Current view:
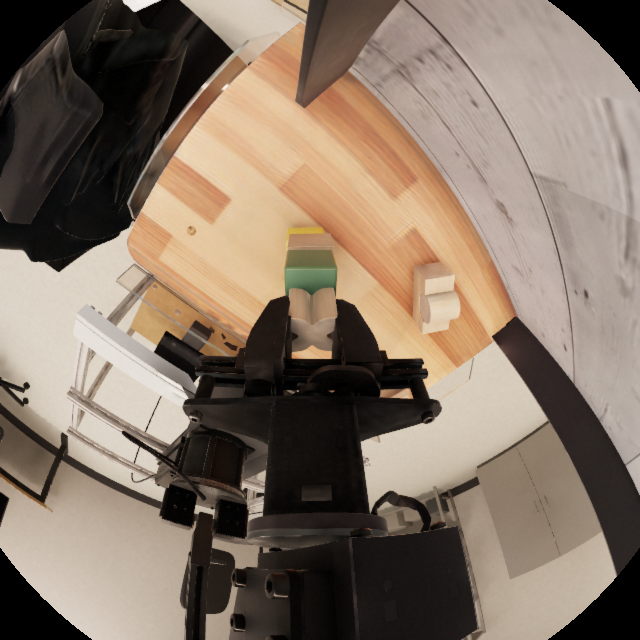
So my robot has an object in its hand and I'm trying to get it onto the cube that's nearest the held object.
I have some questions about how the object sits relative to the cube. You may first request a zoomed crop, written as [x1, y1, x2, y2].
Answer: [230, 240, 360, 370]
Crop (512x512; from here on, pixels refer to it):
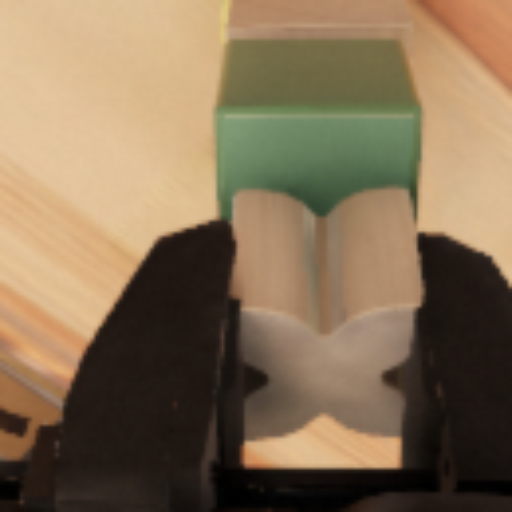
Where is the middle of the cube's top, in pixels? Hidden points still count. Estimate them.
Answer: (318, 201)
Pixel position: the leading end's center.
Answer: (320, 254)
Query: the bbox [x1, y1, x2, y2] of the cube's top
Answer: [212, 107, 425, 289]
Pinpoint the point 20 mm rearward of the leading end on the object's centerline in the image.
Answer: (323, 354)
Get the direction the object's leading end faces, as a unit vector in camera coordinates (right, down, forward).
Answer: [-0.04, -0.68, 0.73]
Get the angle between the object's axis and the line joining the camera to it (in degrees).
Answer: 40°
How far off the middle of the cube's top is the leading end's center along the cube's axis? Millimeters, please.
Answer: 2.5 mm
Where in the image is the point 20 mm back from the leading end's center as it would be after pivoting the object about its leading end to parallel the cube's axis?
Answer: (325, 338)
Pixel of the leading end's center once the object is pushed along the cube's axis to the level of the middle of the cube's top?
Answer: (319, 245)
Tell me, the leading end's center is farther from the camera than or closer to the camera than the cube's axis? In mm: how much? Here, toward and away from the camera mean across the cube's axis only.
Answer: Farther, 7.2 mm
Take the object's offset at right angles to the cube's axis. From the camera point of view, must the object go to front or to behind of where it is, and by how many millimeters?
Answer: To front, 7.2 mm
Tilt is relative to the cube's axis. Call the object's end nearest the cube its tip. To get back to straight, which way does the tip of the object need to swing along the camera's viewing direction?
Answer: Away from the camera
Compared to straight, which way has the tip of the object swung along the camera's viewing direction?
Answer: Toward the camera
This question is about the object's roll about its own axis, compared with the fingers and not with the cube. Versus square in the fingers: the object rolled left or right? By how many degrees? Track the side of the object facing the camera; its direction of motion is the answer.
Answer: Left, 2°
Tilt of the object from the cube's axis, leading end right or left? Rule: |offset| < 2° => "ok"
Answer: ok
